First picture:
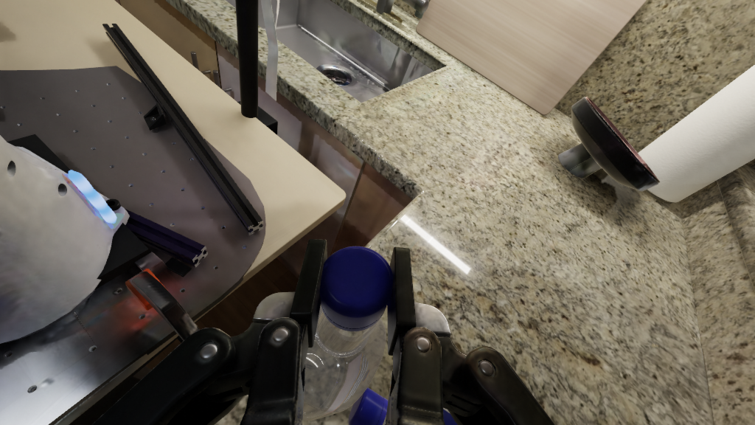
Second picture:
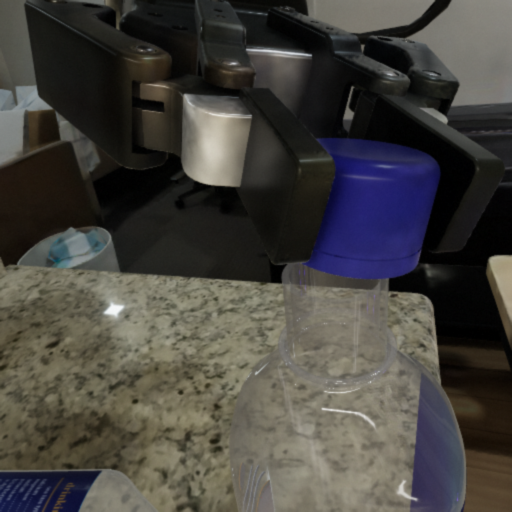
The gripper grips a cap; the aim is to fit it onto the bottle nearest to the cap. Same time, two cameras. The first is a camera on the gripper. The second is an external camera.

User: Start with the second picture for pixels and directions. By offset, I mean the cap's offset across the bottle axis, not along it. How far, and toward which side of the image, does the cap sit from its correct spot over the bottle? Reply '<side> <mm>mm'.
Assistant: right 3.2mm
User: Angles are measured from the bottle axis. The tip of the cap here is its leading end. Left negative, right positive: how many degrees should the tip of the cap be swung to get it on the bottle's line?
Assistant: 9.0°
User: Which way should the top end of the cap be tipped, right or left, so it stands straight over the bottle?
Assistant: It should be tipped left.
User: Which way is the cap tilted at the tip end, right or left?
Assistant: Left
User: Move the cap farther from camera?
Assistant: Yes
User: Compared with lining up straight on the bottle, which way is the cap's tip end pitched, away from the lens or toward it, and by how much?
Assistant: Toward the lens, 5.0°
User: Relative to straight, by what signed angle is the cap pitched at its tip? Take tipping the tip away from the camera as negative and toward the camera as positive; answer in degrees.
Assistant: +5.0°
